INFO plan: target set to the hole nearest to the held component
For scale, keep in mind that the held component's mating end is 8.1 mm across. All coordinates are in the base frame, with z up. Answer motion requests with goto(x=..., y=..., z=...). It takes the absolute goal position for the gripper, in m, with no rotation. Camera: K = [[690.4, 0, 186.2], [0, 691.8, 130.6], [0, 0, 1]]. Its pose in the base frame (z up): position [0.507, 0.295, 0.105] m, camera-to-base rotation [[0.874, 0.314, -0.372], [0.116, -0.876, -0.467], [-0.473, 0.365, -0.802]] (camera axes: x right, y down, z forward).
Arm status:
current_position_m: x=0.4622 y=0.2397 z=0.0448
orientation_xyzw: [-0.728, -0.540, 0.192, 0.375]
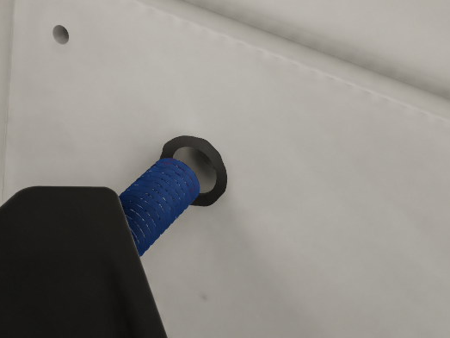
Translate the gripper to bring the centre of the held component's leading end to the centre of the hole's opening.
goto(x=0.4602, y=0.2356, z=0.0349)
